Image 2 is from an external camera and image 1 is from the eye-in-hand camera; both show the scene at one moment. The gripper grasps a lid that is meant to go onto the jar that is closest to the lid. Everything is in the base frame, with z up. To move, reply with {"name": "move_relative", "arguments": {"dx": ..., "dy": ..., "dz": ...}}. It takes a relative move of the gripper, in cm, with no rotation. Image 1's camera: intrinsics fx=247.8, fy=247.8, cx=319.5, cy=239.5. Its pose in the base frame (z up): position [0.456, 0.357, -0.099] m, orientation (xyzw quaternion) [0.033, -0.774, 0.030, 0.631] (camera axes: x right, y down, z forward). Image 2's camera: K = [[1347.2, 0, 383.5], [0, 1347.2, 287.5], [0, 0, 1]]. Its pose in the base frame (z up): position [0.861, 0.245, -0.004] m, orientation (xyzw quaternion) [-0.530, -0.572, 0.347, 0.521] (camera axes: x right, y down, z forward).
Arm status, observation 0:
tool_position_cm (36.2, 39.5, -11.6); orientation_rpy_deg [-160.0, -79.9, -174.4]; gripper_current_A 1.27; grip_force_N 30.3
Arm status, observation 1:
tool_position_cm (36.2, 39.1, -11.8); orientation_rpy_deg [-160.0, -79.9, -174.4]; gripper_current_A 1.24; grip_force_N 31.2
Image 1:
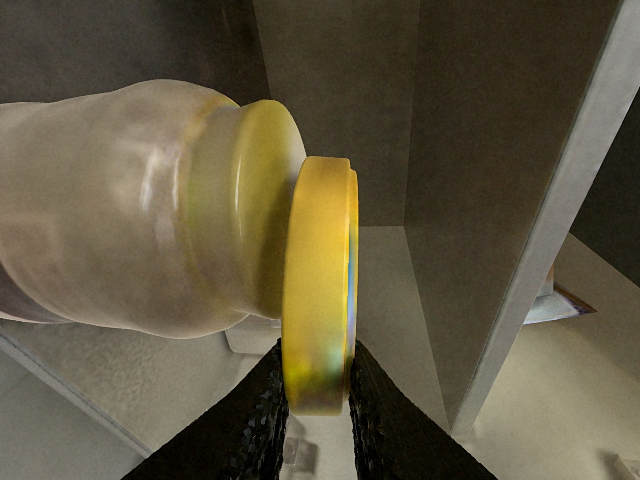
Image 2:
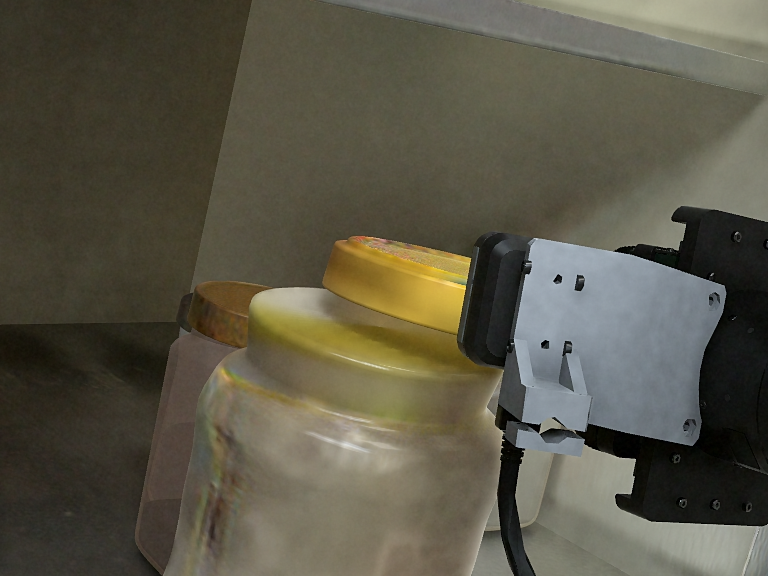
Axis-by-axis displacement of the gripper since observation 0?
(0.0, -0.4, -0.2)

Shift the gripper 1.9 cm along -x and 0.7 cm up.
{"name": "move_relative", "arguments": {"dx": -1.9, "dy": 0.0, "dz": 0.7}}

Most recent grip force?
31.2 N
